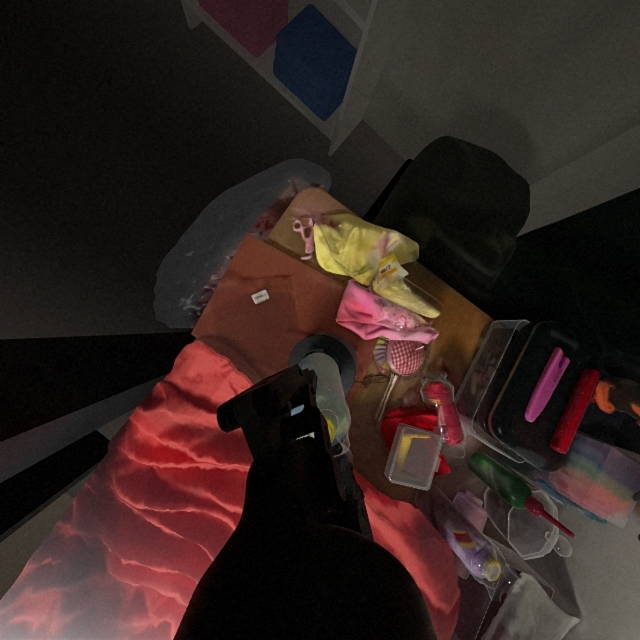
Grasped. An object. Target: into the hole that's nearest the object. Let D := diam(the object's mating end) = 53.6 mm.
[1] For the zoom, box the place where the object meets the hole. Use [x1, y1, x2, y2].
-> [280, 330, 380, 430]
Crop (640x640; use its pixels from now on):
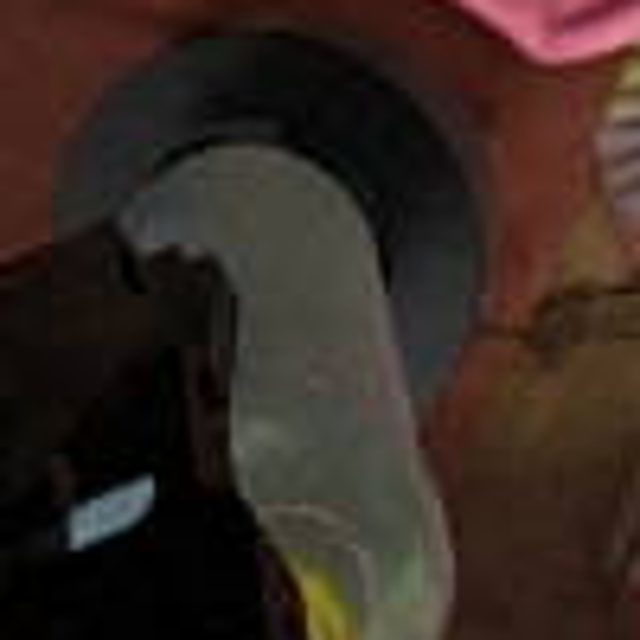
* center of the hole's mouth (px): (256, 254)
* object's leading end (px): (244, 264)
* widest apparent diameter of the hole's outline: 277 px
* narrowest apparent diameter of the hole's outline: 253 px
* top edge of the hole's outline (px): (256, 118)
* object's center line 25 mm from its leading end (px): (244, 315)
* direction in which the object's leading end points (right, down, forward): [-0.01, -0.13, 0.99]
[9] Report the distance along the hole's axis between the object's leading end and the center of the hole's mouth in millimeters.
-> Can't tell exactly from this far: about 0 to 21 mm. A closer look would help.
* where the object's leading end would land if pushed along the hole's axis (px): (256, 253)
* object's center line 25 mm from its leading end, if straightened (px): (208, 300)
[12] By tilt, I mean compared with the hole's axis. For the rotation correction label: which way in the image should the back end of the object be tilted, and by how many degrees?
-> Left, 16°
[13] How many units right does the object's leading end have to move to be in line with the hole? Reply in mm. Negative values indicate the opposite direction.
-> +0.1
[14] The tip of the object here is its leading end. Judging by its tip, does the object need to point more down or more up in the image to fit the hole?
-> down
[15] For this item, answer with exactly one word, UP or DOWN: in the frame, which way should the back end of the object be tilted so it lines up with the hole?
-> UP
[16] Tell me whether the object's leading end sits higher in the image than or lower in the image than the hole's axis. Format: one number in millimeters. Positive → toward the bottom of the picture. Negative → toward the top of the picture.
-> -0.1
